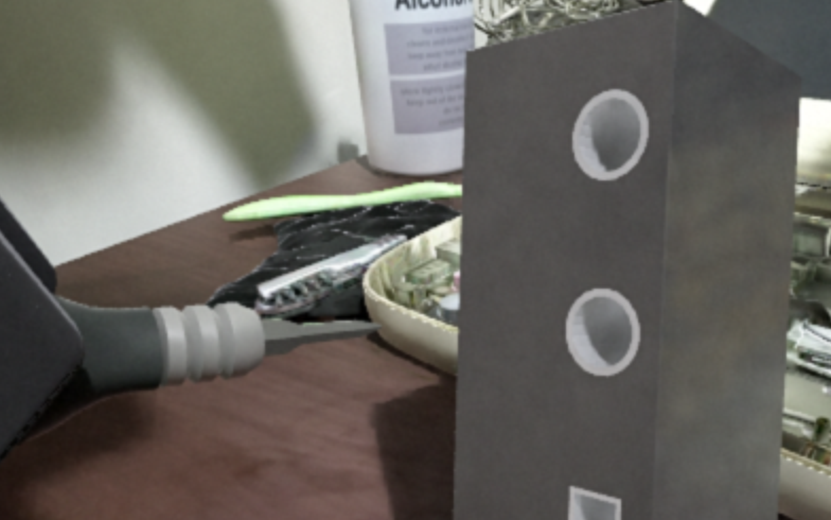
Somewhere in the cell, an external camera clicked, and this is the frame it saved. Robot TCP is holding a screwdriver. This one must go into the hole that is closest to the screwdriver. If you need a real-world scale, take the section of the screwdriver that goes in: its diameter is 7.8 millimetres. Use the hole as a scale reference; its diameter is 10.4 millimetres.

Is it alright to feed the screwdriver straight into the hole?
No. Swing the screwdriver's tail end 2 degrees toward the top of the picture and 10 degrees toward the viewer, pivoting on its leading end. Shift the screwdriver 2.6 mm toward the bottom of the picture and 7.6 mm toward the viewer. Then slide it straight in.
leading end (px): (380, 326)
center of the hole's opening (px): (601, 332)
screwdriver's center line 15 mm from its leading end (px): (253, 338)
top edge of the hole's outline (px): (598, 296)
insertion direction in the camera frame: [0.66, -0.03, 0.75]
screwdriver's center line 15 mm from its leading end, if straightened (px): (265, 332)
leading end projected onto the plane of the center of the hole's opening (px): (558, 317)
